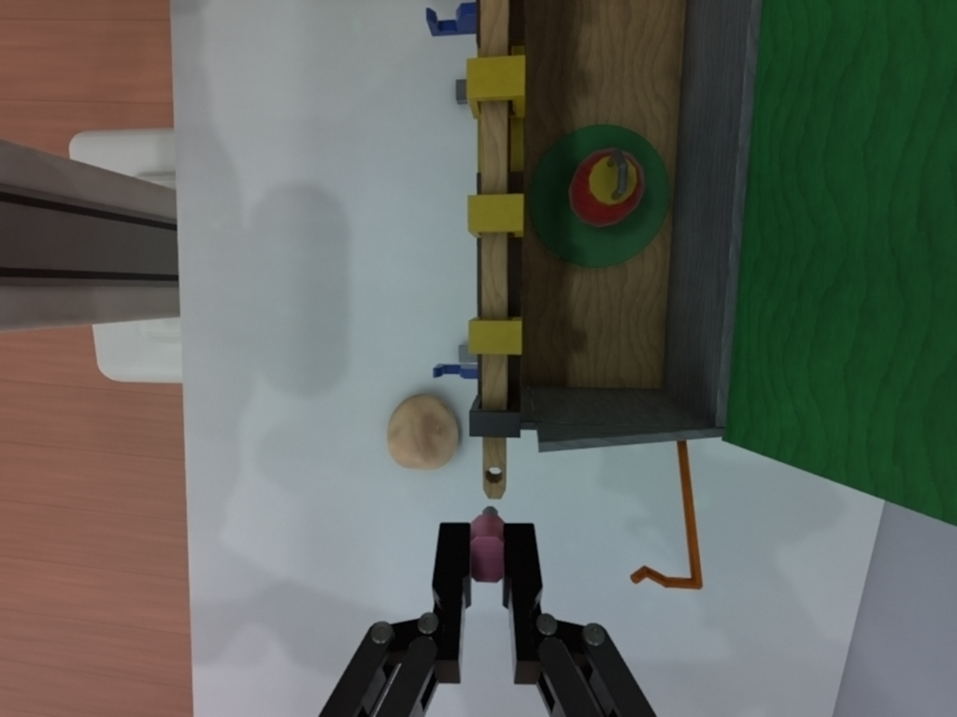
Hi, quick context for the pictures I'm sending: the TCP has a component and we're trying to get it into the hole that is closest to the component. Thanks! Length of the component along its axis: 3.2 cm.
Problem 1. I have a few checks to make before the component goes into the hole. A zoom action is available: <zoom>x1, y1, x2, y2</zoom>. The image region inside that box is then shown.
<zoom>410, 410, 570, 570</zoom>
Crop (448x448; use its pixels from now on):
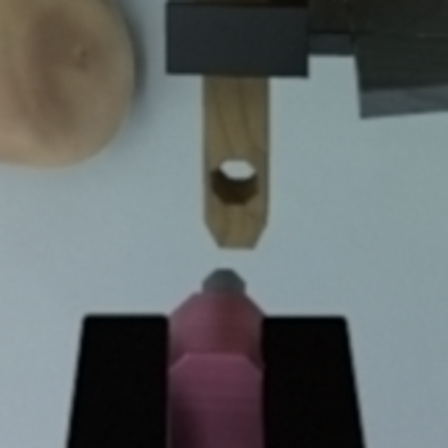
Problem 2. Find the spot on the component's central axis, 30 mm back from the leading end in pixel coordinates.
(215, 407)
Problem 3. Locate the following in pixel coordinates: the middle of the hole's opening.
(235, 182)
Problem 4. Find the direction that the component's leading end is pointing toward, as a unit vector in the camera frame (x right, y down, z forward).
[0.06, -0.07, 1.00]
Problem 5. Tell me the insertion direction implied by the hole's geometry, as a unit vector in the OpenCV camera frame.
[0.10, -0.16, 0.98]
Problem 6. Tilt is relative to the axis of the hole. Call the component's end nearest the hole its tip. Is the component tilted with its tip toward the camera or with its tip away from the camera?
It's tilted 5° with its tip away from the camera.
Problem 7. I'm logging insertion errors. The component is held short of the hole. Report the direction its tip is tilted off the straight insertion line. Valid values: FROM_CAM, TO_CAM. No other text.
FROM_CAM
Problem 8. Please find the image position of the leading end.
(225, 276)
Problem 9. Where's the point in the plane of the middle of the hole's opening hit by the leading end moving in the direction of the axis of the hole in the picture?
(239, 181)
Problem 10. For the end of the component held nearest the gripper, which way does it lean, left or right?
right
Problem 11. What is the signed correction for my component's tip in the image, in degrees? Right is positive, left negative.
2°
